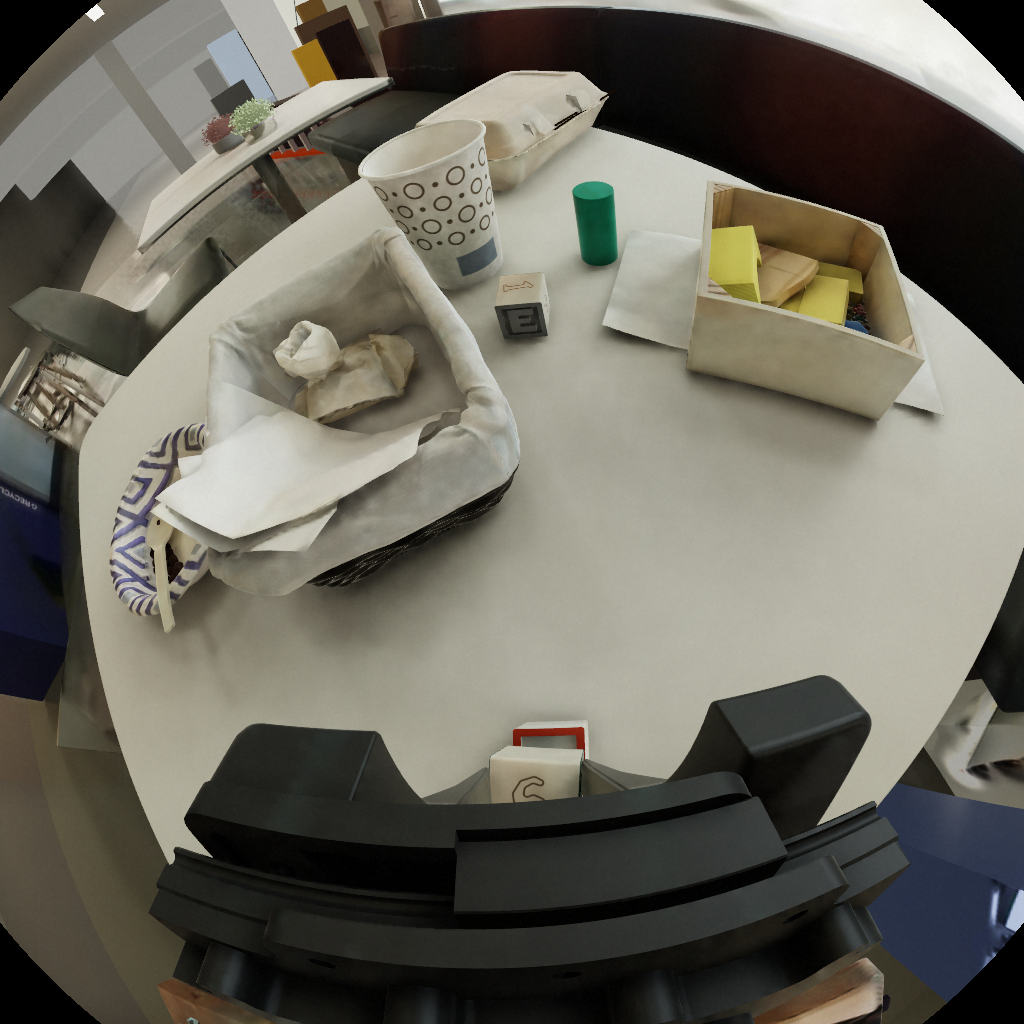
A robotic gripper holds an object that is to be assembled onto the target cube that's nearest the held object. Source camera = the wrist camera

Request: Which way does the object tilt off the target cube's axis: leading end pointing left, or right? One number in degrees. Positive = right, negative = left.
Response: -1
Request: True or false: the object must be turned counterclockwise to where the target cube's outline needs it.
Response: True
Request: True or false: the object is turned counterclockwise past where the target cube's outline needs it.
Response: False
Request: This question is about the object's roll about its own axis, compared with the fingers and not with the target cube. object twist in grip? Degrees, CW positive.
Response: +7°
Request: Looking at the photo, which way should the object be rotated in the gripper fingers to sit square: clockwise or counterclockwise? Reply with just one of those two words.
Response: counterclockwise
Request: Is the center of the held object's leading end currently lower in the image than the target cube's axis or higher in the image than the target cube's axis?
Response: Lower
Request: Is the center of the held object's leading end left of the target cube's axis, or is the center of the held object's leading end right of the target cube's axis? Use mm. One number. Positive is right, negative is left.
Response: -1
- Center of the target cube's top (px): [549, 762]
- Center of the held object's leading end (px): [544, 782]
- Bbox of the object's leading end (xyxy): [504, 745, 584, 819]
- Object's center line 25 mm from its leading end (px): [534, 798]
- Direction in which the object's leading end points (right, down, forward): [0.19, 0.36, 0.91]
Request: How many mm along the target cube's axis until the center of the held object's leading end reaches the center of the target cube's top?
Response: Unclear when looking along the axis: probably 3 to 23 mm. A side view would help.
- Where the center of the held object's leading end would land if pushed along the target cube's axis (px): [547, 778]
